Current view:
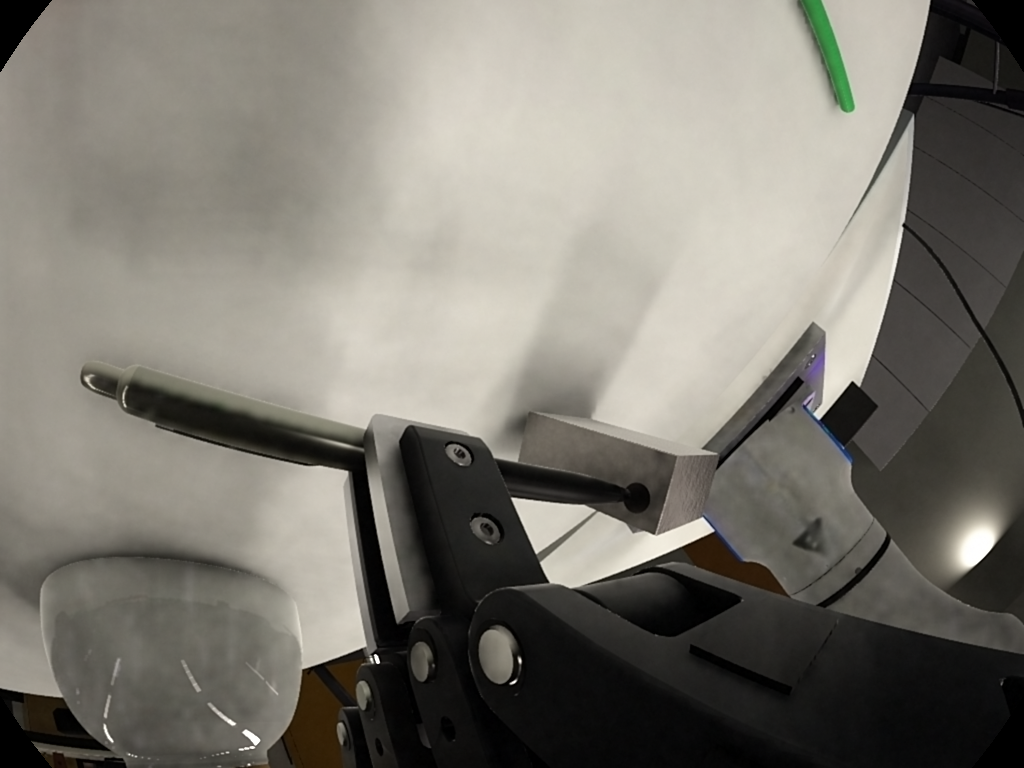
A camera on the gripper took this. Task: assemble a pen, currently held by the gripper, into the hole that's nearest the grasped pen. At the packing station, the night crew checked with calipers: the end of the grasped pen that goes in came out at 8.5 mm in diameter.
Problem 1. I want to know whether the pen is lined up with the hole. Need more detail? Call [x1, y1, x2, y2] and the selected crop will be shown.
[550, 420, 680, 550]
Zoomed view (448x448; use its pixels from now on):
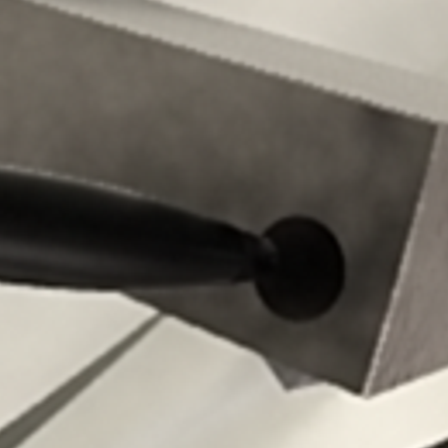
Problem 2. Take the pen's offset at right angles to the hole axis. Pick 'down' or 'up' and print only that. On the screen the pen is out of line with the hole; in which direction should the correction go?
down
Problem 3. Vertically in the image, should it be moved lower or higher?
Lower
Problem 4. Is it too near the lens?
No
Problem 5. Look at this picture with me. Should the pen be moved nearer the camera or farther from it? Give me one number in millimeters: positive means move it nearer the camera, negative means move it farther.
+1.8 mm
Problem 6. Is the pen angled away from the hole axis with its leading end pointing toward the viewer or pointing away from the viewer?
toward
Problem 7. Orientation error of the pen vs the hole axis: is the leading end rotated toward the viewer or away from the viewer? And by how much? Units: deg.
toward, 7 deg
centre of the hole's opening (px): (297, 269)
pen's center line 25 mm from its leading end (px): (58, 233)
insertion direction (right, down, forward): [0.72, 0.14, 0.68]
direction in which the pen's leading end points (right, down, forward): [0.80, 0.26, 0.54]
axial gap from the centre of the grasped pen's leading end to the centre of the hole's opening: 2.6 mm
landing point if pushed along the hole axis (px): (278, 257)
